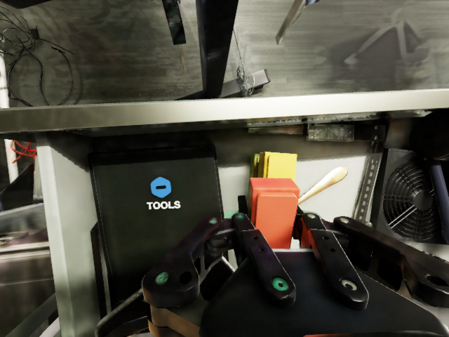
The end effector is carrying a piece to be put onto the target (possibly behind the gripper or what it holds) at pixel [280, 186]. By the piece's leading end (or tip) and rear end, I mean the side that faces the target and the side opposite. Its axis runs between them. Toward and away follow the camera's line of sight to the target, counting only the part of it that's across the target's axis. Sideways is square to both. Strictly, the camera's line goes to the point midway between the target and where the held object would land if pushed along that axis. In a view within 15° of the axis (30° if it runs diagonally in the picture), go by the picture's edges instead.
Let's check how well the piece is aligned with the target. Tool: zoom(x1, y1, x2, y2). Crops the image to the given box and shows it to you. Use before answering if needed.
zoom(160, 100, 350, 290)
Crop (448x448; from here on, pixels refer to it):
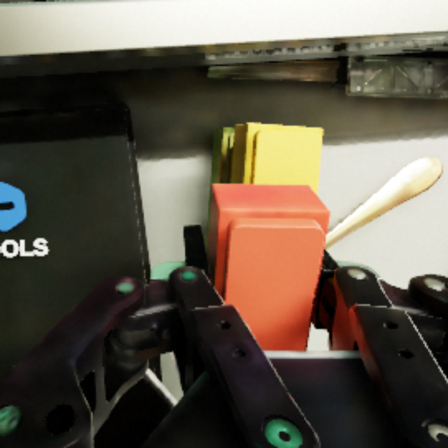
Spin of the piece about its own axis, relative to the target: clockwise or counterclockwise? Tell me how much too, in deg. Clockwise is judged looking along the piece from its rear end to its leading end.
counterclockwise, 4°
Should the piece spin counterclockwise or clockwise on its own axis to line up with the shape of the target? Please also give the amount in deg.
clockwise, 4°
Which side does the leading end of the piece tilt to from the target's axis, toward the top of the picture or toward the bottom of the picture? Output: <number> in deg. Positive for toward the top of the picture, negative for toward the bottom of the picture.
19
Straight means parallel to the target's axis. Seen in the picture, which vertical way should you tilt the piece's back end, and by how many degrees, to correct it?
Up, 19°
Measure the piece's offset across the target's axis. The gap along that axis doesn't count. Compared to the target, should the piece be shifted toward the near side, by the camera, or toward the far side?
Toward the far side, 6.7 mm.
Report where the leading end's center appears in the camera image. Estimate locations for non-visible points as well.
[252, 265]
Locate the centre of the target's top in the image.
[284, 204]
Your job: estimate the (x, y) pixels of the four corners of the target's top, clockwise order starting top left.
[257, 128], [323, 133], [311, 278], [245, 275]
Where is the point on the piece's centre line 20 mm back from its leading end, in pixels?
[264, 303]
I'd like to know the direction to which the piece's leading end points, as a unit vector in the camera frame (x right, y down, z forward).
[0.03, -0.35, 0.94]
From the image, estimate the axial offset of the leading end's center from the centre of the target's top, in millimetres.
16.8 mm
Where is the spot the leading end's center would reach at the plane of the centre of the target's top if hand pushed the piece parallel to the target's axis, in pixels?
[238, 253]
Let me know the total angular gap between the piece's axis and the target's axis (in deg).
19°
